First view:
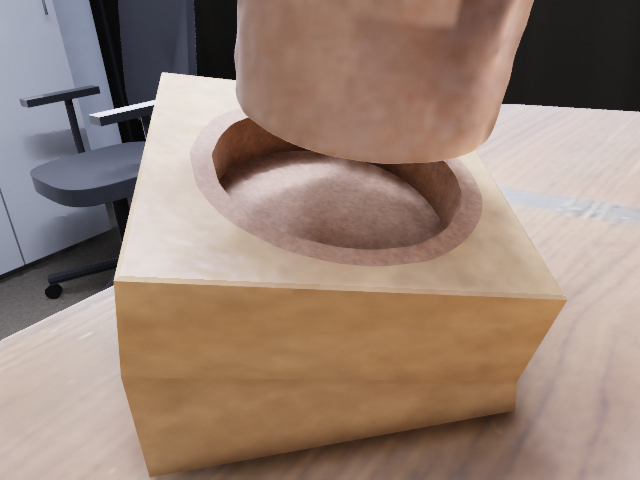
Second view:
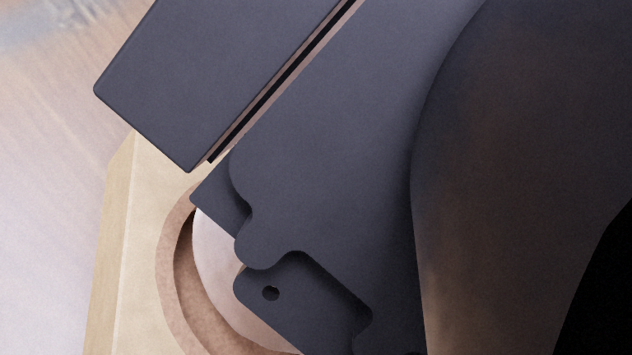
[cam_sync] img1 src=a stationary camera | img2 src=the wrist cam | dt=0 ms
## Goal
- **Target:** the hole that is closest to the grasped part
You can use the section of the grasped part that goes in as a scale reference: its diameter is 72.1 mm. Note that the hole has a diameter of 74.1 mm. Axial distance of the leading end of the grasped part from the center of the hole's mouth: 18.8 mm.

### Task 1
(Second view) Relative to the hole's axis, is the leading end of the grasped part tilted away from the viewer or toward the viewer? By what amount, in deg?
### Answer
5° away

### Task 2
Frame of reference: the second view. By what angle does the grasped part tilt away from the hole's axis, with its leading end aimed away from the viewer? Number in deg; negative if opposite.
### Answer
5
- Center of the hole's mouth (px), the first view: [338, 167]
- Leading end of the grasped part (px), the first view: [363, 106]
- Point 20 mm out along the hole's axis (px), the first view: [352, 105]
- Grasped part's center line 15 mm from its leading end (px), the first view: [372, 52]
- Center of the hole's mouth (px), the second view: [269, 276]
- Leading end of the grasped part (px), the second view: [290, 247]
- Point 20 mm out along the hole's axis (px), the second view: [299, 258]
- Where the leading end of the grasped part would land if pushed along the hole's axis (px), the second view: [262, 265]
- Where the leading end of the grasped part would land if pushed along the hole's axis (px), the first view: [350, 163]

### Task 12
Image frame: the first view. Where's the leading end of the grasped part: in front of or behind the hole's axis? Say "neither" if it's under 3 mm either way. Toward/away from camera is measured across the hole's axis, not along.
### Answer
Behind

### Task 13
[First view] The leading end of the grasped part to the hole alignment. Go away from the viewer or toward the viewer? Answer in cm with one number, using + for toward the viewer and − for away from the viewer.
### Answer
0.4
